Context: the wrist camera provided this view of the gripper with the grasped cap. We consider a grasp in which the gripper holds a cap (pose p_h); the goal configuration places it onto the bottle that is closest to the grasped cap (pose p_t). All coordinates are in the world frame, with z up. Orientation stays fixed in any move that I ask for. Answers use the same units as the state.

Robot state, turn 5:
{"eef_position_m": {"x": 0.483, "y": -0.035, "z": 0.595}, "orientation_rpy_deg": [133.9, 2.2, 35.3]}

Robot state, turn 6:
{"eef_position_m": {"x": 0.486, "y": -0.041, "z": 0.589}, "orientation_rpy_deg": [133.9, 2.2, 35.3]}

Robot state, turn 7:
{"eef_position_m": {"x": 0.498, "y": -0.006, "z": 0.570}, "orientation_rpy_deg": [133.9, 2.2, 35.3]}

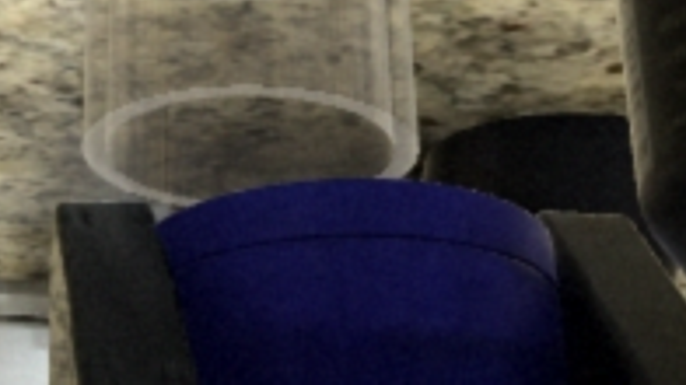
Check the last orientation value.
[133.9, 2.2, 35.3]

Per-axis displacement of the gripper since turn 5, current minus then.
{"x": 0.015, "y": 0.029, "z": -0.025}

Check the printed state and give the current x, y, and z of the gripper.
{"x": 0.498, "y": -0.006, "z": 0.570}

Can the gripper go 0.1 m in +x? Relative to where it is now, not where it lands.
{"x": 0.100, "y": 0.000, "z": 0.000}

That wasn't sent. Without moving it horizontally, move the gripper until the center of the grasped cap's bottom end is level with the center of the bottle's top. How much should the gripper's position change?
{"x": 0.000, "y": 0.000, "z": -0.008}
